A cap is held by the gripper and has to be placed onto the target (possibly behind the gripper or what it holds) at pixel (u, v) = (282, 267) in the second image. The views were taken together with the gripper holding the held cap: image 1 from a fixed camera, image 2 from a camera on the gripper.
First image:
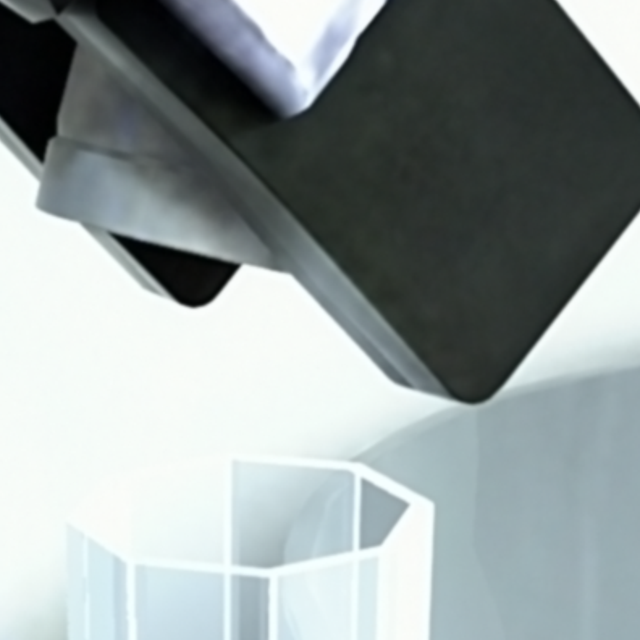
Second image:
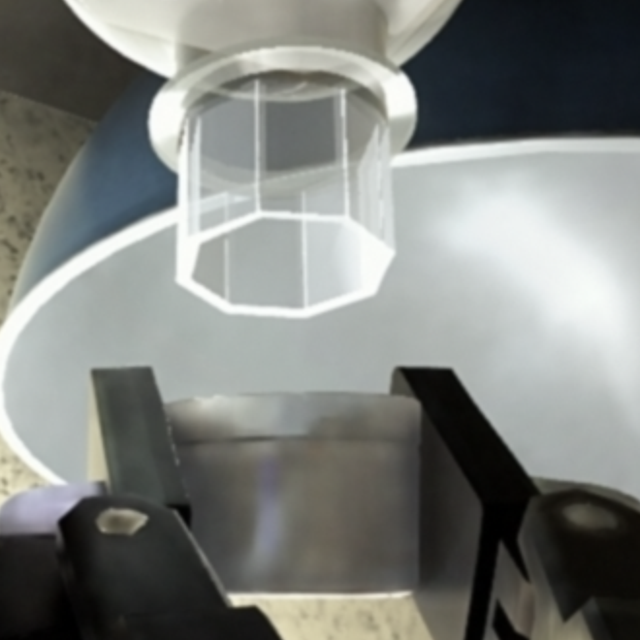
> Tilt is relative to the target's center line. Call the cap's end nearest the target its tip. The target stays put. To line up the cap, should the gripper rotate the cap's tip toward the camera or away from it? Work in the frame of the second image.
Rotate the tip 17° away from the camera.

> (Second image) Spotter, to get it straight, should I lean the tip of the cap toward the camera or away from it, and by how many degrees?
Away from the camera, 17°

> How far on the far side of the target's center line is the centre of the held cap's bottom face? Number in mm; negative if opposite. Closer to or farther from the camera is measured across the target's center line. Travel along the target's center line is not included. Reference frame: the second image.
0.1
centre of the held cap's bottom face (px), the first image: (257, 258)
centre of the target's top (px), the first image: (250, 510)
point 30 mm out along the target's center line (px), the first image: (256, 81)
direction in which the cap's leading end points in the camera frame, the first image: [-0.21, 0.93, 0.29]
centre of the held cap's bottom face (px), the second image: (281, 407)
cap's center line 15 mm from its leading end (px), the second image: (284, 537)
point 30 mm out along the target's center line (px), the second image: (286, 503)
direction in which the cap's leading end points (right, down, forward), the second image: [-0.01, -1.00, 0.08]
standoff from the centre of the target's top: 18.2 mm
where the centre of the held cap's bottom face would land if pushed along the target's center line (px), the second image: (280, 268)
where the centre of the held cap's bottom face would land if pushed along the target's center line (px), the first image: (253, 511)

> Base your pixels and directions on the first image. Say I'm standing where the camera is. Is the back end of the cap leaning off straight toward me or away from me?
Away

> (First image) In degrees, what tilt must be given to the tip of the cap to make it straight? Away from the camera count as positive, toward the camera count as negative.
+11°
